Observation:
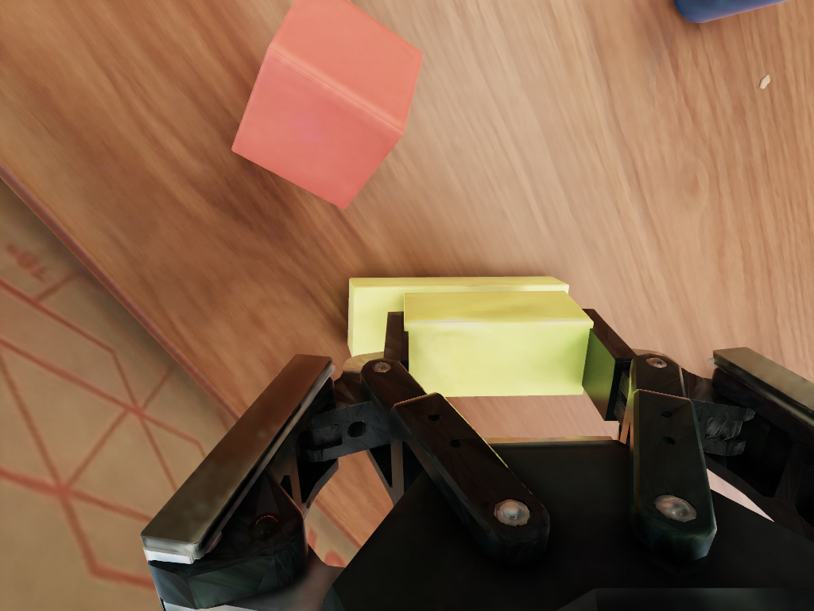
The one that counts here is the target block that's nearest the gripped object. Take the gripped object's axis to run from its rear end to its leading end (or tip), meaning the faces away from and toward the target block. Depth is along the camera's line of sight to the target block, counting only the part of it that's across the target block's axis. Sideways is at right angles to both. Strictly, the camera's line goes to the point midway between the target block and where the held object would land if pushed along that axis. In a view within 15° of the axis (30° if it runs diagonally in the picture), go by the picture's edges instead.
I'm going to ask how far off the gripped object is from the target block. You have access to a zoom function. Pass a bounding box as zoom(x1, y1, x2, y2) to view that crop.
zoom(260, 130, 670, 540)
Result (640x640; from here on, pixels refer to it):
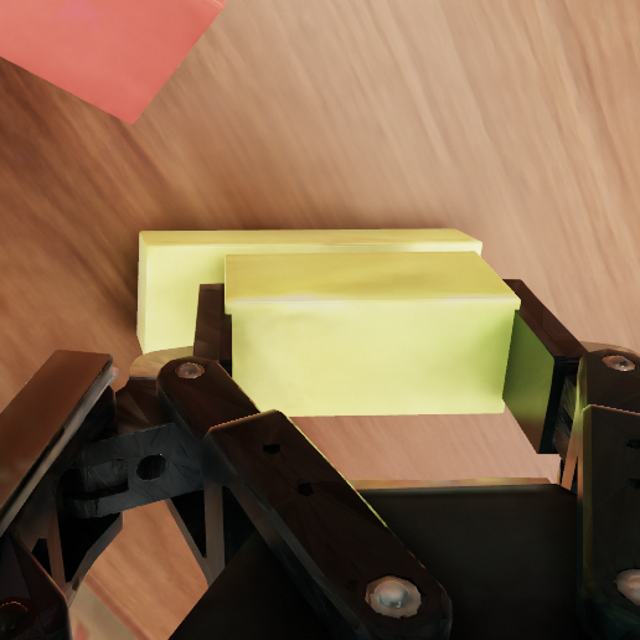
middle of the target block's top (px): (319, 298)
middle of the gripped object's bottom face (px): (347, 303)
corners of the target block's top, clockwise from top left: (146, 245), (484, 241), (465, 342), (143, 359)
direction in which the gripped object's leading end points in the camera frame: [0.00, -0.39, 0.92]
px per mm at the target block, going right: 3.9
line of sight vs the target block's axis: 31°
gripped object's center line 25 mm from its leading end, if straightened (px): (393, 347)
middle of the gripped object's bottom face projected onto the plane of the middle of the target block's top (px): (334, 291)
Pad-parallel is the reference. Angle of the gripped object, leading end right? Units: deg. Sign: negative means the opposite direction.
0
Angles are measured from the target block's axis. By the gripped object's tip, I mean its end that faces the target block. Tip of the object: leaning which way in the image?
Right
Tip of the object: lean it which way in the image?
Left
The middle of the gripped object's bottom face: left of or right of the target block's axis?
right
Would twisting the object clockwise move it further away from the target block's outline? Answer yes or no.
No
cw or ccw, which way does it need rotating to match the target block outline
cw
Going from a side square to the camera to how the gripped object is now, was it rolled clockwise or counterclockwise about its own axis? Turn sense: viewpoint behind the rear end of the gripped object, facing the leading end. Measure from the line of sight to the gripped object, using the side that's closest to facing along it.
clockwise
